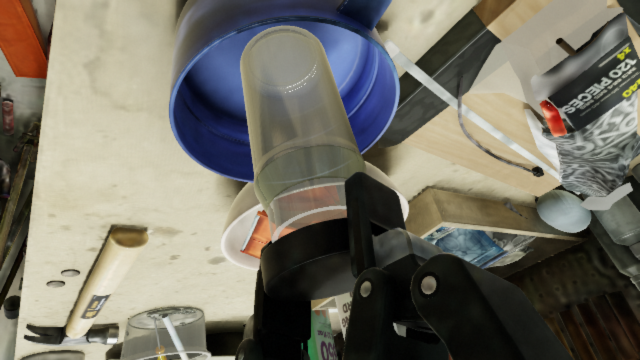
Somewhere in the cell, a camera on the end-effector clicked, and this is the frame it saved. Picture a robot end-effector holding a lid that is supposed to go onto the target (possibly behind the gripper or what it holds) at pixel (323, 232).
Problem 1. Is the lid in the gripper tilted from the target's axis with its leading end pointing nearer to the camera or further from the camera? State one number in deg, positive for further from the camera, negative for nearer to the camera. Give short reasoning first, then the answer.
Leading end at (327, 249)
10 mm back along its center line: (333, 275)
If it were straight, that would be at (333, 274)
The difference has a component of 0.1 px further from the camera
At about 0.89 px/mm, that's 0.1 / 0.89 = 0.1 mm
Its tail end leans asin(0.1 / 10) = 1° that way, so its leading end points nearer to the camera
So: -1
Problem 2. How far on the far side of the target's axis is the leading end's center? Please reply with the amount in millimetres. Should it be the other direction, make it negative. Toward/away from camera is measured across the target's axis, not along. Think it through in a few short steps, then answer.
Leading end at (327, 249), target at (323, 232)
Gap along the axis ≈ 7.9 mm
Pushed straight on, it lands at (322, 230)
Its miss has a component of 1.9 px nearer to the camera
Scale that way ≈ 1.09 px/mm
Offset = 1.9 / 1.09 = 1.7 mm
So: -1.7
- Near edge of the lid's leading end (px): (320, 221)
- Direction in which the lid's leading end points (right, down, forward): [-0.21, -0.82, 0.52]
